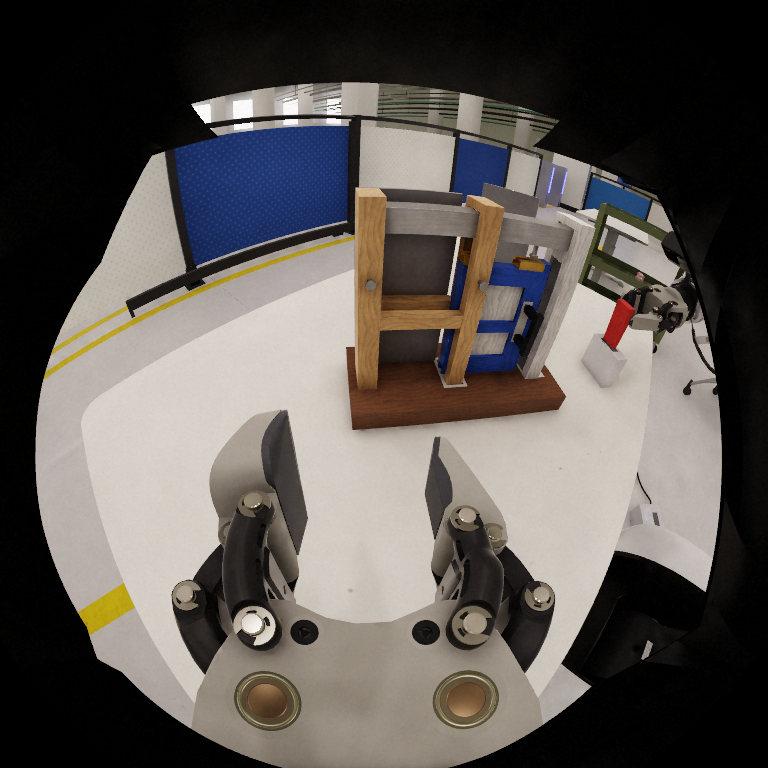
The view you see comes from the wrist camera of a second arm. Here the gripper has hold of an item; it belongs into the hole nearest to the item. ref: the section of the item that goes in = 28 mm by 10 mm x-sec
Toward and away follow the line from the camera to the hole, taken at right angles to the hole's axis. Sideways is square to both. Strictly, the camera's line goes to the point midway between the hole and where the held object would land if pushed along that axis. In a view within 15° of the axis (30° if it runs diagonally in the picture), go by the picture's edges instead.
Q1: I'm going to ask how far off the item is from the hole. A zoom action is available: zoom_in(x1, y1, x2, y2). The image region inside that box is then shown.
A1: zoom_in(550, 290, 650, 390)
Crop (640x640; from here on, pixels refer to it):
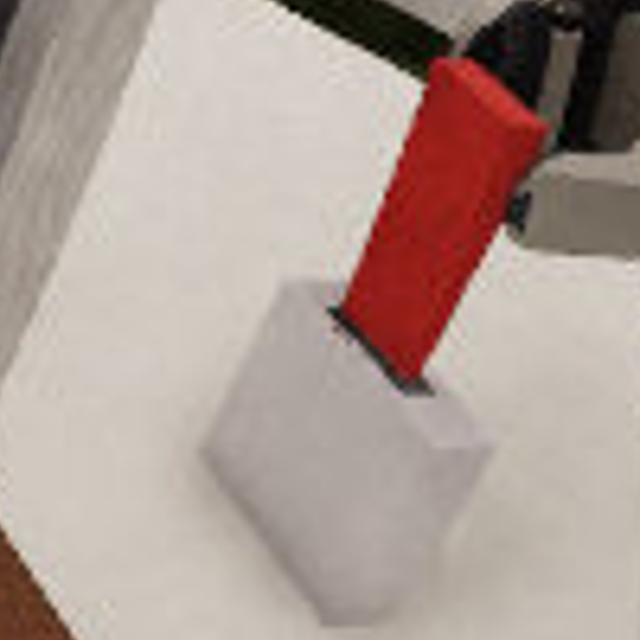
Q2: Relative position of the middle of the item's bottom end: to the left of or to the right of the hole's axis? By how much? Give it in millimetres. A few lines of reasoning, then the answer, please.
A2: Lower end at (378, 343), hole at (382, 350)
Gap along the axis ≈ 2.0 mm
Pushed straight in, it lands at (374, 350)
Its miss has a component of 7.3 px left
Scale that way ≈ 4.16 px/mm
Offset = 7.3 / 4.16 = 1.8 mm
So: left, 1.8 mm
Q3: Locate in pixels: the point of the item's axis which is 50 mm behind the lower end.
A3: (462, 161)
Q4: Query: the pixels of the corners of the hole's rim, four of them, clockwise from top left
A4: (324, 307), (362, 308), (440, 395), (402, 395)
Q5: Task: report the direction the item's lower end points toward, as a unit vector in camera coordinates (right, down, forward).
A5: [-0.02, 0.73, 0.69]
